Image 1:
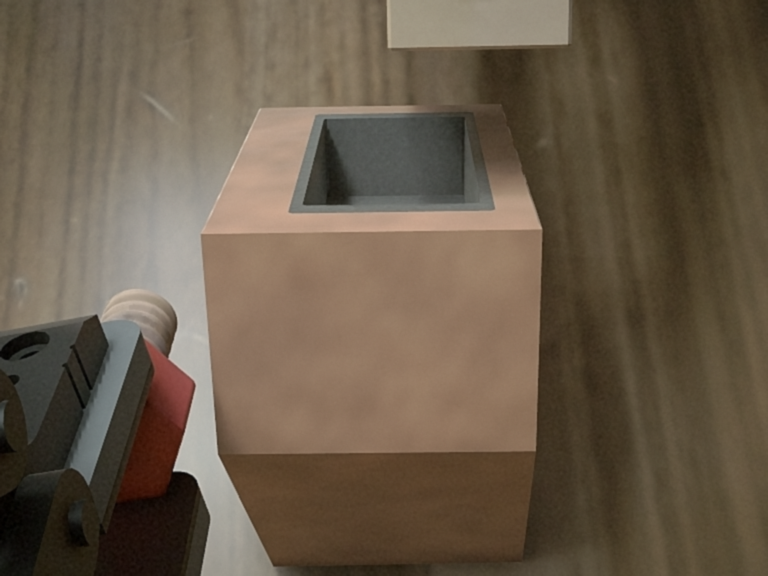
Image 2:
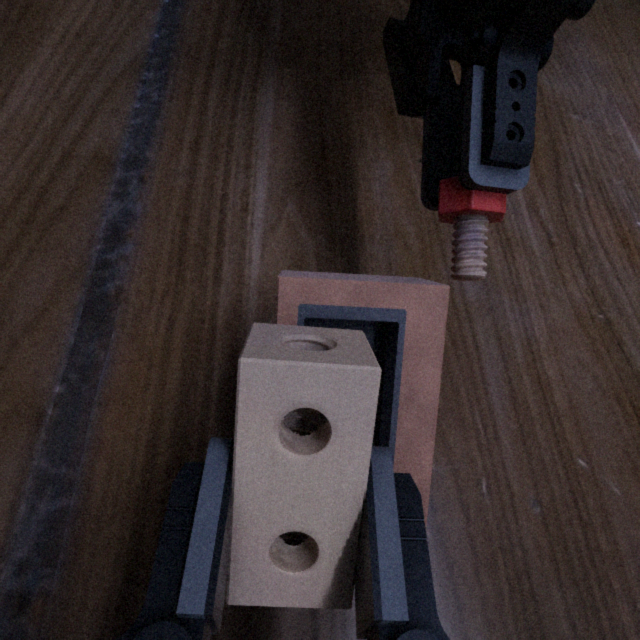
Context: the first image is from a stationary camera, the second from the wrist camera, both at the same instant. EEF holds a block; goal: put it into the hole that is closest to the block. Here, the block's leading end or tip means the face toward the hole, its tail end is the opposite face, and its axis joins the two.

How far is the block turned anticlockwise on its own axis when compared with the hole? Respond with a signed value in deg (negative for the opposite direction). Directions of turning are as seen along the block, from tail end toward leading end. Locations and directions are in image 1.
-2
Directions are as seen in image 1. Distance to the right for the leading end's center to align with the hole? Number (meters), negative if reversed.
-0.016
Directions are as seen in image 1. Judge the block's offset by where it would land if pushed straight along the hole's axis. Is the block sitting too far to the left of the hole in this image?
No
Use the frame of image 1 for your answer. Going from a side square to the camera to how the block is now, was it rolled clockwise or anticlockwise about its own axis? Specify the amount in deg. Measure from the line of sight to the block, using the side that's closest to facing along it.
2° anticlockwise
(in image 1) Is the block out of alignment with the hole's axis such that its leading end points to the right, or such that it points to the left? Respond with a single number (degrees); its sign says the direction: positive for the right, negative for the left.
0
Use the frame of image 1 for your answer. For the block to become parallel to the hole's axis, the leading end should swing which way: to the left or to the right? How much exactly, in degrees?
0°
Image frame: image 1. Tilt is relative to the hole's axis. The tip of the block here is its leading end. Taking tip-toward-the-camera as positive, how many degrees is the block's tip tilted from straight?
5 degrees
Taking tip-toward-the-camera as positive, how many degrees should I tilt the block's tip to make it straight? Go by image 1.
-5 degrees
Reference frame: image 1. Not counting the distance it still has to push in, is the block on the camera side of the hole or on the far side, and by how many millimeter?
On the camera side, 2 mm.
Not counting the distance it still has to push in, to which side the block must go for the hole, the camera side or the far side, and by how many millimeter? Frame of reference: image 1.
To the far side, 2 mm.
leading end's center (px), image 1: (474, 34)
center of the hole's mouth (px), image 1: (393, 155)
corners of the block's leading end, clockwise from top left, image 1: (399, 24), (541, 22), (571, 48), (387, 51)
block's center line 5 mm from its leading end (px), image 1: (474, 7)
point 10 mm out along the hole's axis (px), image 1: (392, 105)
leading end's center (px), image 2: (299, 431)
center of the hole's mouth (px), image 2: (345, 412)
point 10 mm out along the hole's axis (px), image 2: (348, 423)
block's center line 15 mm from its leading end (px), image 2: (299, 459)
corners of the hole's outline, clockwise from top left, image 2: (304, 317), (399, 322), (384, 501), (294, 499)
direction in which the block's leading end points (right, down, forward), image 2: [-0.04, -0.25, 0.97]
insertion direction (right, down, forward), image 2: [-0.04, -0.15, 0.99]
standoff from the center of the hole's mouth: 0.024 m
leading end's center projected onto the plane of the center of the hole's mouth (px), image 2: (299, 403)
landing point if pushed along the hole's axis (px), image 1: (473, 157)
